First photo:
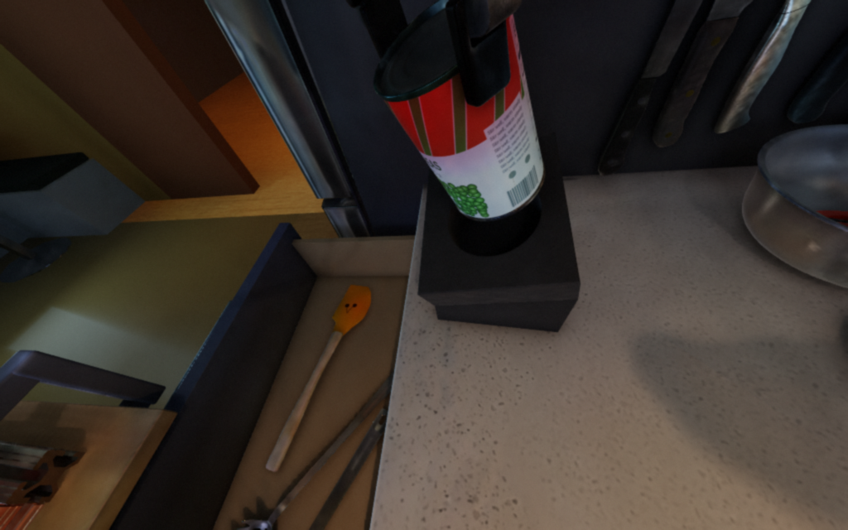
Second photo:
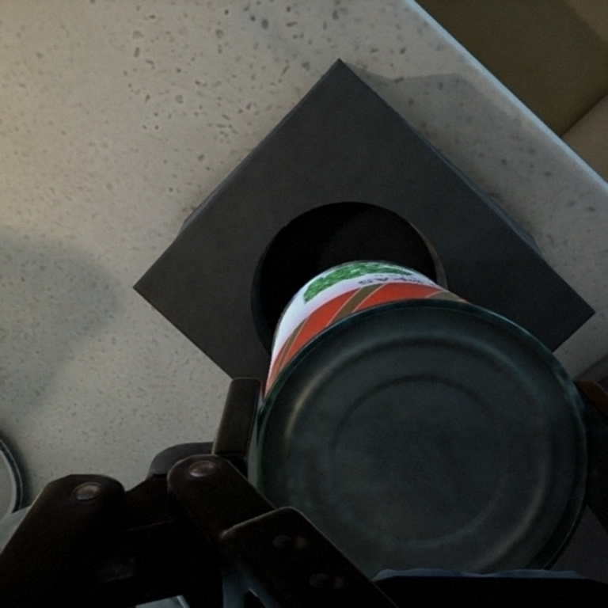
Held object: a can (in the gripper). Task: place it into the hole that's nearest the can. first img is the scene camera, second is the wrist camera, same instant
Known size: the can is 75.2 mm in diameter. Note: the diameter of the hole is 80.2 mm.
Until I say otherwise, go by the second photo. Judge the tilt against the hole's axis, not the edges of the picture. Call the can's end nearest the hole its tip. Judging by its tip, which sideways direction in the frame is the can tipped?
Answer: Left

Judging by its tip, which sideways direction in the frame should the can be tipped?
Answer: Right

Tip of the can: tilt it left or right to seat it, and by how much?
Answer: Right by 3°

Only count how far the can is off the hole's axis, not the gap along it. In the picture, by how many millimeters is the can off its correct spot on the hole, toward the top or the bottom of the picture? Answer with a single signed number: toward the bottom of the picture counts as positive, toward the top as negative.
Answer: +19 mm

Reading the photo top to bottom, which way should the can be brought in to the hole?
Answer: Toward the top

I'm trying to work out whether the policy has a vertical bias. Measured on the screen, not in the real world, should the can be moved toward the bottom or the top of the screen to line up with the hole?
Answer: Top

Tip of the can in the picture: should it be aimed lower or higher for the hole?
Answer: higher

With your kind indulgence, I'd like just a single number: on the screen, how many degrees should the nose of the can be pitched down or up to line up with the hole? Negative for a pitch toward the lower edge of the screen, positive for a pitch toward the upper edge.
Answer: +2°

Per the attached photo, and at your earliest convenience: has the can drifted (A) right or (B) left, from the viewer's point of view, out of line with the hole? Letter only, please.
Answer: A
